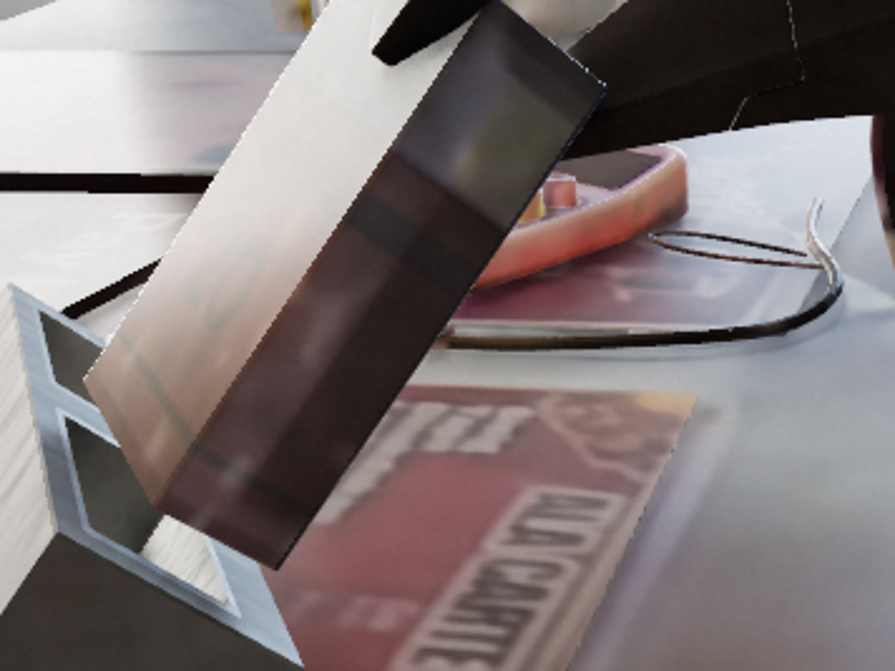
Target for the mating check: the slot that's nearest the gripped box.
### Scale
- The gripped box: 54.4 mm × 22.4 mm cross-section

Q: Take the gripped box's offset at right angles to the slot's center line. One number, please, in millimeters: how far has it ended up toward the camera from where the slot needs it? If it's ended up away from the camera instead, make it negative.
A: +3 mm

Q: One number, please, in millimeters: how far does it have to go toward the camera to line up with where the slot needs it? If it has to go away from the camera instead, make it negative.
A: -3 mm

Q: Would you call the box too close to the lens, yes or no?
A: Yes

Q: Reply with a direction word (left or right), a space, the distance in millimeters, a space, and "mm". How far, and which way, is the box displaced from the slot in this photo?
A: right 1 mm
